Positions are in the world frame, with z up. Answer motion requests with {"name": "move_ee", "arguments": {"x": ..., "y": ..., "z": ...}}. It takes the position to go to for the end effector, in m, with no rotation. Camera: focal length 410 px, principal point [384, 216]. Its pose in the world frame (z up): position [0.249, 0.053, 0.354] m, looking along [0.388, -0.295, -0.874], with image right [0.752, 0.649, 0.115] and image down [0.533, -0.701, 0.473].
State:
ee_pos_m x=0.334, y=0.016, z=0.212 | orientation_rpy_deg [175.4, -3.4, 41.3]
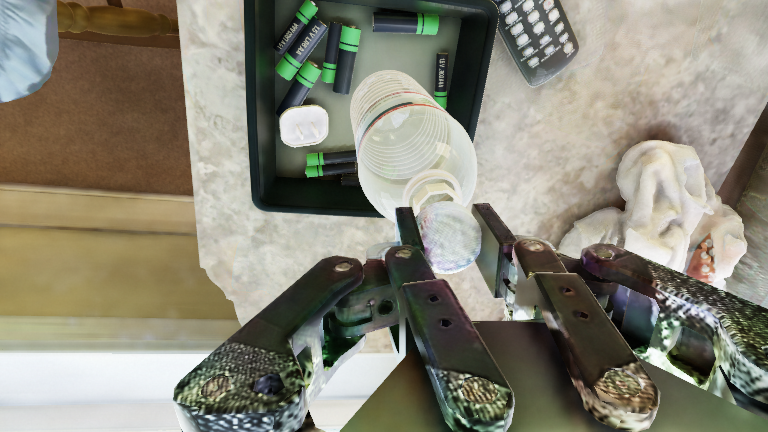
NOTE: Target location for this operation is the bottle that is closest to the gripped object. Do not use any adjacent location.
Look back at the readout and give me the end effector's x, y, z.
x=0.334, y=0.016, z=0.212
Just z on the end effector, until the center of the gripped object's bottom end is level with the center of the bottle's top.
{"name": "move_ee", "arguments": {"x": 0.334, "y": 0.016, "z": 0.192}}
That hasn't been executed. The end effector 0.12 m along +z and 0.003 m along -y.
{"name": "move_ee", "arguments": {"x": 0.334, "y": 0.013, "z": 0.332}}
